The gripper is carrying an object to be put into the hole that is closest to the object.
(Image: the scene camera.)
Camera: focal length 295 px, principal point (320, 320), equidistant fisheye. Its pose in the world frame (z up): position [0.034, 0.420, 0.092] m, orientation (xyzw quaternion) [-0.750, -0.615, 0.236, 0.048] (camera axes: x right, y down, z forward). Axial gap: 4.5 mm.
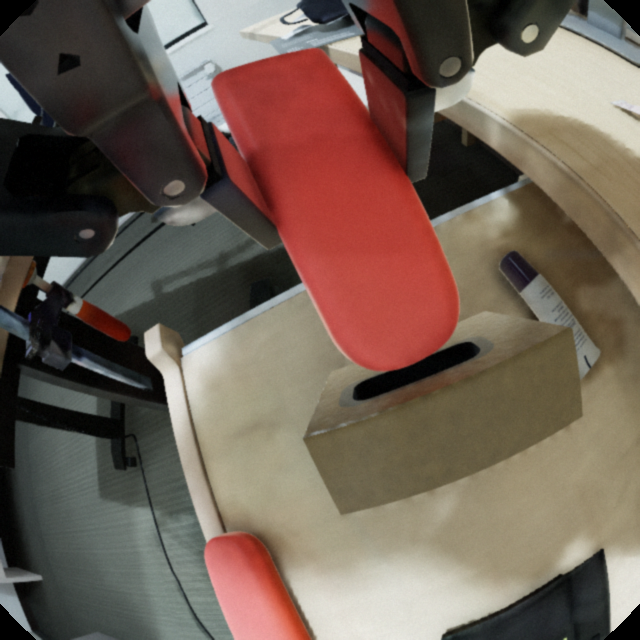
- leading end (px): (414, 358)
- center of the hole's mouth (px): (416, 369)
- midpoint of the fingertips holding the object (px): (334, 188)
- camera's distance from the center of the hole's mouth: 8.5 cm
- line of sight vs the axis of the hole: 72 degrees
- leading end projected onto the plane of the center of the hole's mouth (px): (419, 372)
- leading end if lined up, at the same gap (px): (411, 355)
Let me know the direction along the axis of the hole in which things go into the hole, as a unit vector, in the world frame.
[0.87, 0.12, -0.48]
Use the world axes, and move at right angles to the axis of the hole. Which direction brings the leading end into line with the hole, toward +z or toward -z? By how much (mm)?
3 mm -z
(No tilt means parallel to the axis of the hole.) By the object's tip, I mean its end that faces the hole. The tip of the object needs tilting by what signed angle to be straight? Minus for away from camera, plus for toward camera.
-3°
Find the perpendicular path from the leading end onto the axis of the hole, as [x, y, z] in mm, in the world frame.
[-1.7, -0.5, -3.2]
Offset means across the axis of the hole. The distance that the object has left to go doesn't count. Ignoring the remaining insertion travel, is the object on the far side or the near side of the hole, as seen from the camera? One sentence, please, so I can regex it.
It is on the near side.
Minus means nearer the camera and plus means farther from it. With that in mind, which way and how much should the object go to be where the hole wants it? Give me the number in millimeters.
+4 mm
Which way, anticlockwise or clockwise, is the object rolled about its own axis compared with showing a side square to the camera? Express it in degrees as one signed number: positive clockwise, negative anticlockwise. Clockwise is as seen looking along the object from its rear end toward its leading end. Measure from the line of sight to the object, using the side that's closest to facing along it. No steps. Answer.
-19
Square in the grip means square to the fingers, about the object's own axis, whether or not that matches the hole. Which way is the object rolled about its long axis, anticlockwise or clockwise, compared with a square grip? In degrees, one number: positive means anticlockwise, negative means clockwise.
+16
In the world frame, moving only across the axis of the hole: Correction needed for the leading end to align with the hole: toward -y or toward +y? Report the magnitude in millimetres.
1 mm -y
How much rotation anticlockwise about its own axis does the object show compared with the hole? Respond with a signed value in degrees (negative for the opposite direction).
+15
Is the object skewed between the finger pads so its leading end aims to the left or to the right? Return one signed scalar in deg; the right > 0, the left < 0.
0
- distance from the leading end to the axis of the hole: 4 mm
